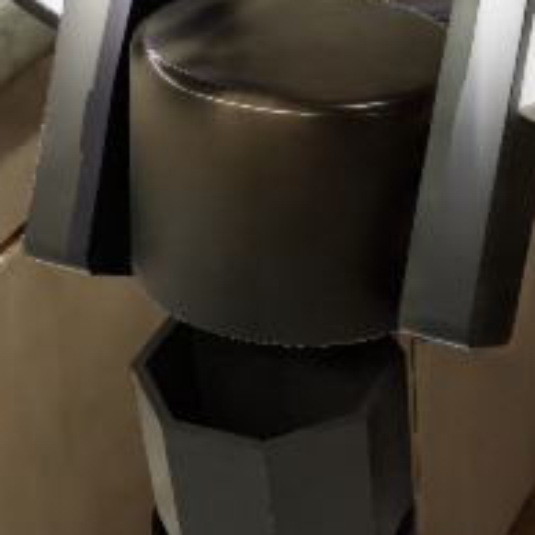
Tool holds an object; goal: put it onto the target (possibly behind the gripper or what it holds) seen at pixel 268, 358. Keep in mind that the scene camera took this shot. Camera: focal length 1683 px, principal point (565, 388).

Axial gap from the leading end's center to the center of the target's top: 6.8 mm
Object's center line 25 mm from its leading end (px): (302, 44)
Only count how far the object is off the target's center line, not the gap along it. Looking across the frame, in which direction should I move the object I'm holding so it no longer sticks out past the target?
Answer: To the left.
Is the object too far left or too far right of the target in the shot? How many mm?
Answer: Right, 4.0 mm
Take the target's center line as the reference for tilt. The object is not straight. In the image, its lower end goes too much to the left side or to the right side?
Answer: left
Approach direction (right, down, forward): [-0.02, 0.76, 0.65]
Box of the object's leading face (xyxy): [133, 199, 454, 347]
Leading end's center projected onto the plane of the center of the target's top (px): (301, 317)
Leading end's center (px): (296, 267)
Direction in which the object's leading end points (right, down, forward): [-0.11, 0.85, 0.52]
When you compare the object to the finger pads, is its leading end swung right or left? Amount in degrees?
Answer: Left, 1 degree
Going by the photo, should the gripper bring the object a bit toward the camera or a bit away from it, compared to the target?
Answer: A bit toward the camera, 6.5 mm.
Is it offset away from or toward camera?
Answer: Away
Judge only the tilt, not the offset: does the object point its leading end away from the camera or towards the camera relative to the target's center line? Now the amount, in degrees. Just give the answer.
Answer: Towards, 8 degrees
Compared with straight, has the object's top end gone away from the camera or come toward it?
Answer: Away
